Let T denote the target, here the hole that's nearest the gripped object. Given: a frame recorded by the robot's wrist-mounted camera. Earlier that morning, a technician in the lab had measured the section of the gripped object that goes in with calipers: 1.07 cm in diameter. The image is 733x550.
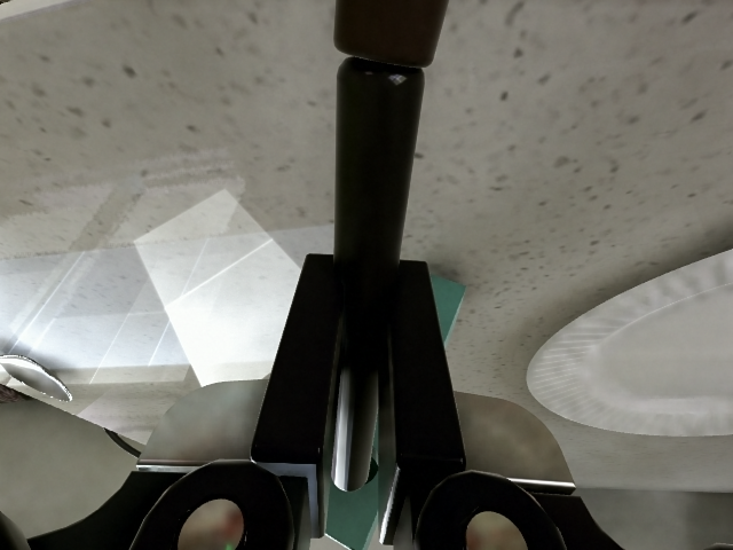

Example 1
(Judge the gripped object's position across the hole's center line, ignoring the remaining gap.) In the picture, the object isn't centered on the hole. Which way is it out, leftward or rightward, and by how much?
Leftward, 1.9 mm

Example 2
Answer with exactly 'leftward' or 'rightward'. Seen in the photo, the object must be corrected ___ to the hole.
rightward

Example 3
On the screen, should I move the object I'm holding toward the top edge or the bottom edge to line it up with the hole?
top

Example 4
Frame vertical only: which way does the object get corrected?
Toward the top

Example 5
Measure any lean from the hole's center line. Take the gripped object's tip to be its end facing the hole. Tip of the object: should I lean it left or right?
Right.

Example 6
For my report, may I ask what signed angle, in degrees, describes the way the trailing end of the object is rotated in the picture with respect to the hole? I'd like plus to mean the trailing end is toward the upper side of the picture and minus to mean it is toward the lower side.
+14°
